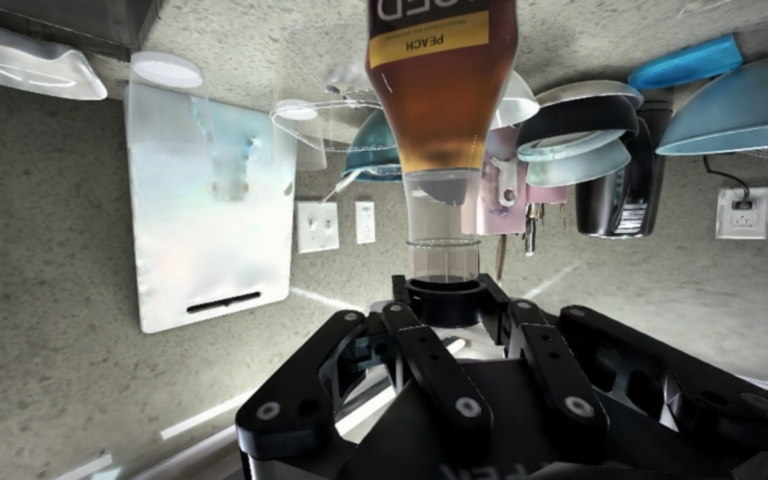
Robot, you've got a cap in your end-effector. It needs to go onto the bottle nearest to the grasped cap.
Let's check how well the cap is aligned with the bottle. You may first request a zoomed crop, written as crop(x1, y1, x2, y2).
crop(360, 230, 490, 360)
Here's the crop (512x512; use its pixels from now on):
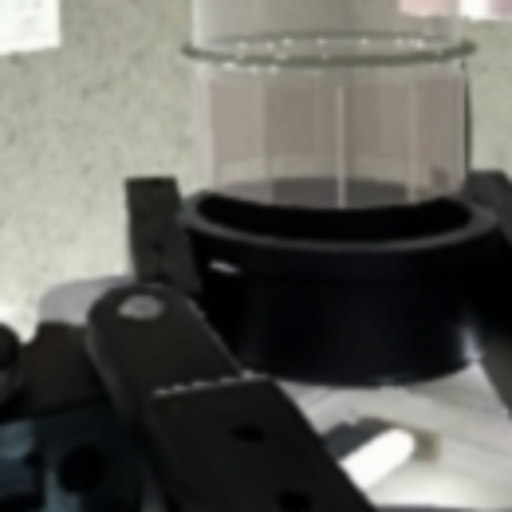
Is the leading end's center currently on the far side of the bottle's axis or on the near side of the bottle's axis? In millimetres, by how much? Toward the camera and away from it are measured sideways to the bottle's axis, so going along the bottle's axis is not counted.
Unclear from this view: somewhere between 11.0 mm to the near side and 0.0 mm. I'd look again from closer, or from another side.
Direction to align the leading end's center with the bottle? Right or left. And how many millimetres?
Left, 0.4 mm
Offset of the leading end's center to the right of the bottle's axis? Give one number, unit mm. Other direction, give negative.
0.4
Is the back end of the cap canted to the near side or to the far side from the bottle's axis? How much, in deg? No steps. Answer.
0 degrees
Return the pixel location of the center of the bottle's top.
(328, 176)
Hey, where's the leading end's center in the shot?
(331, 207)
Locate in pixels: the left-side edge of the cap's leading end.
(174, 204)
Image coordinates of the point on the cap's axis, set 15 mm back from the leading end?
(331, 318)
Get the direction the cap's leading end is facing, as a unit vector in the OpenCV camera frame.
[-0.02, -1.00, -0.09]
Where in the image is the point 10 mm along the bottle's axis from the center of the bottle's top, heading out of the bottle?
(329, 249)
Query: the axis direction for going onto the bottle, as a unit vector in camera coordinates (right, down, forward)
[-0.03, -1.00, -0.09]
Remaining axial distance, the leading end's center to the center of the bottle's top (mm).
3.1 mm
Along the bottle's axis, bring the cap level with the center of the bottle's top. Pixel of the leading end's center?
(331, 184)
